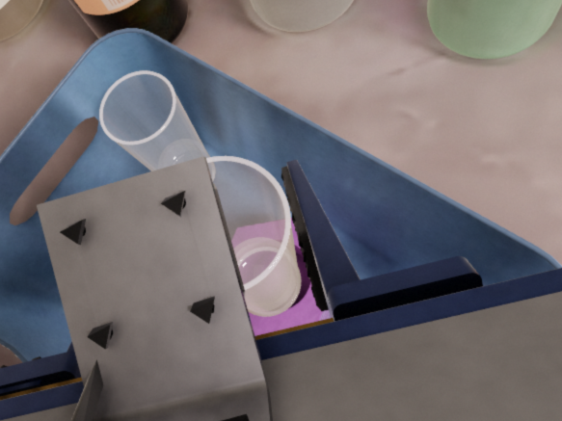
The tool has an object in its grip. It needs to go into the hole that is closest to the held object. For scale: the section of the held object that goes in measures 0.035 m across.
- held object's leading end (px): [265, 281]
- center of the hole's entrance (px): [274, 274]
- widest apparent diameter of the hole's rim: 72 px
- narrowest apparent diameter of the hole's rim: 71 px
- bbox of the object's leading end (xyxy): [231, 247, 301, 316]
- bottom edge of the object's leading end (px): [267, 316]
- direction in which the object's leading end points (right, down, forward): [0.25, 0.31, 0.92]
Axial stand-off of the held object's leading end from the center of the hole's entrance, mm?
Hard to tell from nearly end-on: about 0 to 26 mm. A side view would settle it.
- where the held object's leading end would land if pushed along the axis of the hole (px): [267, 282]
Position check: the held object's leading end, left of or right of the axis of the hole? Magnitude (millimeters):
3.8 mm left
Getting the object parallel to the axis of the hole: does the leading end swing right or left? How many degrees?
2 degrees right
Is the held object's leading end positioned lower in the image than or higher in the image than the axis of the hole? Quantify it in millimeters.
3.9 mm lower
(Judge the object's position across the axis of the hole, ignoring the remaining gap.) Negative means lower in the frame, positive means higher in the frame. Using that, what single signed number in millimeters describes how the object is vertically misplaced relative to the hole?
-3.9 mm
